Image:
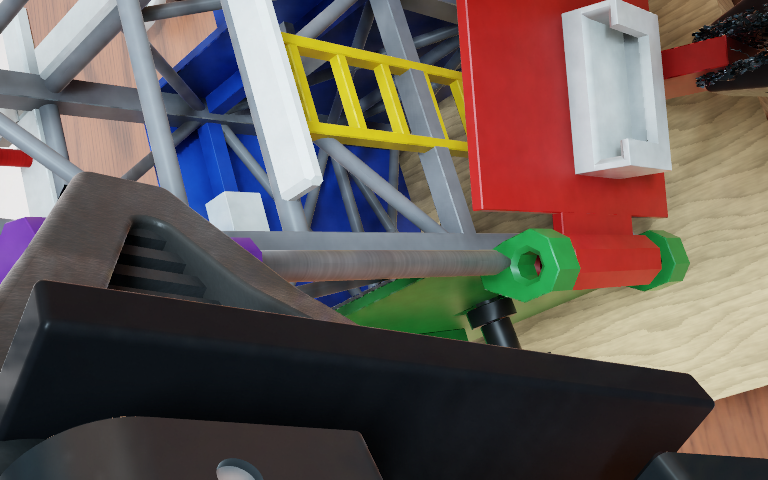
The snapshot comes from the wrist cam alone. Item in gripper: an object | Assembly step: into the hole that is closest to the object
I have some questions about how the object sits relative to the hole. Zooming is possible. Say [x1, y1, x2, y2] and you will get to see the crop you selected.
[430, 160, 580, 310]
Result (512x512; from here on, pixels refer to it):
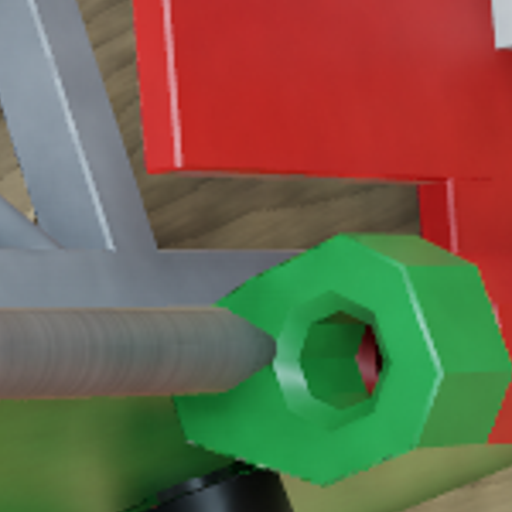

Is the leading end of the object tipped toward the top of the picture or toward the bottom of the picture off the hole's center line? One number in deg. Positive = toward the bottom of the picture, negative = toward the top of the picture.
0

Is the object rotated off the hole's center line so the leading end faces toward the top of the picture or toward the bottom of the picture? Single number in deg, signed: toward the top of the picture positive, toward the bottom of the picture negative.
0

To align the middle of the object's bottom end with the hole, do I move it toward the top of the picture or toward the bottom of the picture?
down

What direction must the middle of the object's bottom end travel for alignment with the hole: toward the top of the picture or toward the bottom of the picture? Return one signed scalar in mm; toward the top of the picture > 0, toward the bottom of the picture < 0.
-1

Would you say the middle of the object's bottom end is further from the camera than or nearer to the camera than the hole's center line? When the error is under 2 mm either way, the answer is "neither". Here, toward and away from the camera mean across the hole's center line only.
further

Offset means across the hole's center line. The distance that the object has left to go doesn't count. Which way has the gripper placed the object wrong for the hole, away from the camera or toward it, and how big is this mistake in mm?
Away from the camera, 5 mm.

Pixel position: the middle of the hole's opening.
[330, 361]

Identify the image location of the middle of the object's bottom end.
[266, 348]

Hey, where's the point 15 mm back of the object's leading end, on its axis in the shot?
[136, 351]

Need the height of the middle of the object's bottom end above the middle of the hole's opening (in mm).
1

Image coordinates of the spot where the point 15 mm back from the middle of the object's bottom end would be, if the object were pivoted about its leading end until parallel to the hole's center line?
[139, 353]

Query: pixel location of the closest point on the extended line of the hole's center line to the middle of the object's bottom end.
[323, 361]

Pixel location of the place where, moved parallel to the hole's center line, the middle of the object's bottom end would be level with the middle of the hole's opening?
[273, 348]
